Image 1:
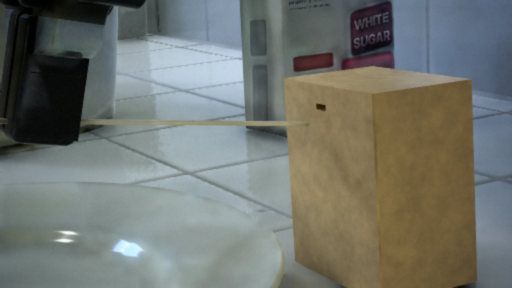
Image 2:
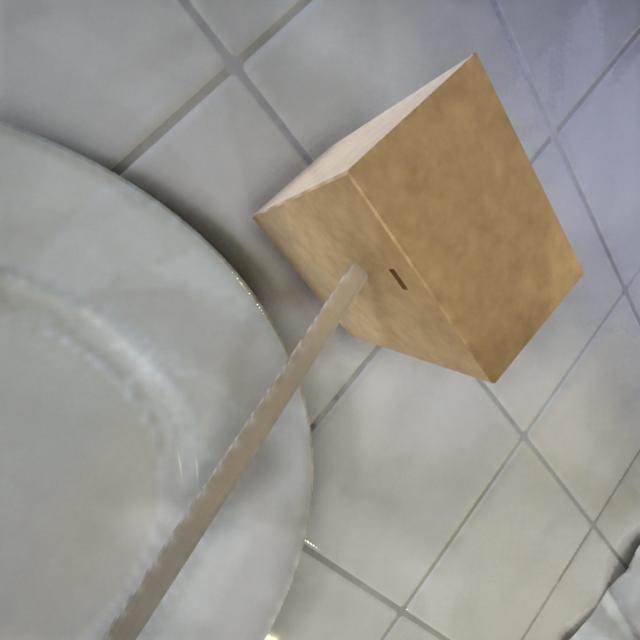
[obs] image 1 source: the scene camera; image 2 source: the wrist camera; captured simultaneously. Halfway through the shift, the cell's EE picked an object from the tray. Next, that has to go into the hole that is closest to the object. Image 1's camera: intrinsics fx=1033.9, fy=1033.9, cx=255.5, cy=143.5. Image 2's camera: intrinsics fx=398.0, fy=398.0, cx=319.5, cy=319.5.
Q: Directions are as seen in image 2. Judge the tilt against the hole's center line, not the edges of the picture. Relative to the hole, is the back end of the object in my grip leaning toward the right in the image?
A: Yes
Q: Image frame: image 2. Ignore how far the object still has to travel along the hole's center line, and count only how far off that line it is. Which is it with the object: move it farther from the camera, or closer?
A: Move it closer to the camera, 3.4 mm.
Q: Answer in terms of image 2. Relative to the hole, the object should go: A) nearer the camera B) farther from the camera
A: A
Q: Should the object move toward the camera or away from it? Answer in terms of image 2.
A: toward
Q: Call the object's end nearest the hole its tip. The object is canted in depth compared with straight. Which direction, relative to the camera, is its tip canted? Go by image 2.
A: Away from the camera
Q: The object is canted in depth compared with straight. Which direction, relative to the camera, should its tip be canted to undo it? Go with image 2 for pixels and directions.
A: Toward the camera
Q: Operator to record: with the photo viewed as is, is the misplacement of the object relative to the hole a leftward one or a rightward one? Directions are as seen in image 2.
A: Leftward
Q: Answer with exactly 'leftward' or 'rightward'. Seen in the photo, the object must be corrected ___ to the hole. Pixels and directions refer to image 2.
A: rightward
